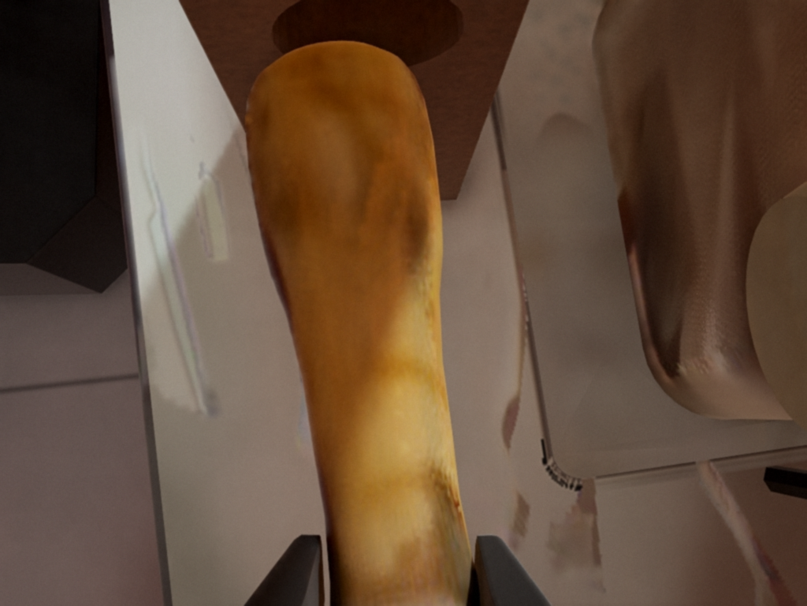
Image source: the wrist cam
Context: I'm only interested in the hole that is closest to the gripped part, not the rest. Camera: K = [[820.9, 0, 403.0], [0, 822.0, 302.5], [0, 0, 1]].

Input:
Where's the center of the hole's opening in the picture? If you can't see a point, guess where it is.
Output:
x=369, y=33
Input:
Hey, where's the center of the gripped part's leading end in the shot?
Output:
x=327, y=59
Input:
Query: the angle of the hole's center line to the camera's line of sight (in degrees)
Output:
65 degrees
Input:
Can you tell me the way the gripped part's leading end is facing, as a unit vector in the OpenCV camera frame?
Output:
[-0.15, -0.98, 0.14]
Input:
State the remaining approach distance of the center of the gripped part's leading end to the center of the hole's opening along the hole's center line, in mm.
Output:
9.8 mm
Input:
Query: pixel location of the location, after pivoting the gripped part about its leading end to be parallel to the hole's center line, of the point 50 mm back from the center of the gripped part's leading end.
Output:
x=350, y=419
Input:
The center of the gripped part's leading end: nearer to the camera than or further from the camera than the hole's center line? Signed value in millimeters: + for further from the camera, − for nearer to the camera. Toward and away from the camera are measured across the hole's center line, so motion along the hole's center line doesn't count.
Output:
-13.4
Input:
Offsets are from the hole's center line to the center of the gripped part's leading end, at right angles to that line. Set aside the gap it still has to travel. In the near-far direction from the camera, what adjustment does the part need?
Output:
Move it farther from the camera.
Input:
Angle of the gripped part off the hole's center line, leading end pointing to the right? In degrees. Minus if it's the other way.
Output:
-4
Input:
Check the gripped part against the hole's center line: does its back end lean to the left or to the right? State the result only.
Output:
right
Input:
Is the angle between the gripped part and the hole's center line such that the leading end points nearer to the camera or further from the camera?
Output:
further
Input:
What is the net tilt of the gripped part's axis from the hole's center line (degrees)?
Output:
5 degrees
